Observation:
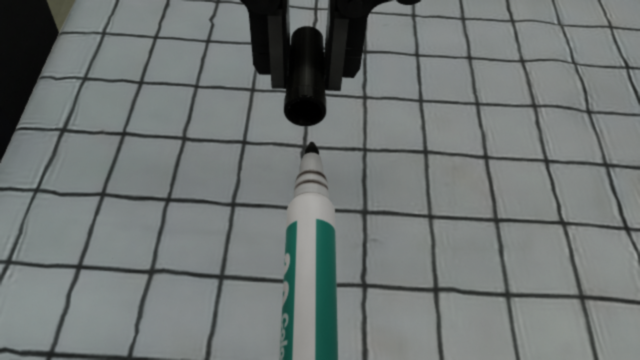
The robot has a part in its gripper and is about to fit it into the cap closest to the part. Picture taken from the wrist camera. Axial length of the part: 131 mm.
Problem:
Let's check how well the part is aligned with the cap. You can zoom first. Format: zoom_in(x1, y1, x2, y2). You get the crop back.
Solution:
zoom_in(230, 90, 390, 250)
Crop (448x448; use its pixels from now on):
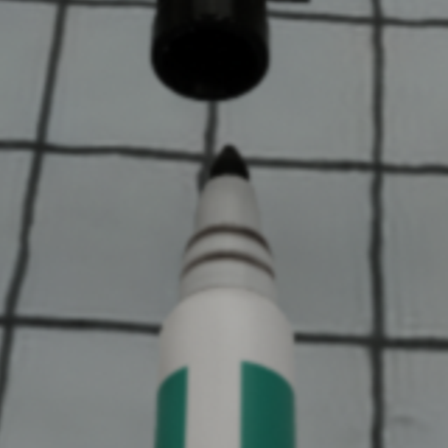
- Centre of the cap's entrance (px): [210, 62]
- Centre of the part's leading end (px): [229, 147]
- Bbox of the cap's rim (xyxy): [162, 28, 257, 95]
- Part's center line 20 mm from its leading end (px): [227, 263]
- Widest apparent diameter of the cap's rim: 95 px
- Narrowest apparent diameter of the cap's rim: 67 px
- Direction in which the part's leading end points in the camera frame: [0.00, -0.76, 0.65]
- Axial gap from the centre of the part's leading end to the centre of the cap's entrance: 11.4 mm
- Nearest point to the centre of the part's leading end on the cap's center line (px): [208, 125]
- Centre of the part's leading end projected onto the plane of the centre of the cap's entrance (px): [230, 85]
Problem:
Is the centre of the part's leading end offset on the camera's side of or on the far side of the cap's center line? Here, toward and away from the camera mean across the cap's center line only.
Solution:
Far side
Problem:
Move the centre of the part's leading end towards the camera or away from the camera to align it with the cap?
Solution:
Towards
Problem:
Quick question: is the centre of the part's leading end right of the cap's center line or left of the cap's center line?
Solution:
Right
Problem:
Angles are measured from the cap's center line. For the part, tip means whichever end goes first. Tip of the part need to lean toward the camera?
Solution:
Yes
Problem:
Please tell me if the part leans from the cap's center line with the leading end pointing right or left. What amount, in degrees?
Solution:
0°
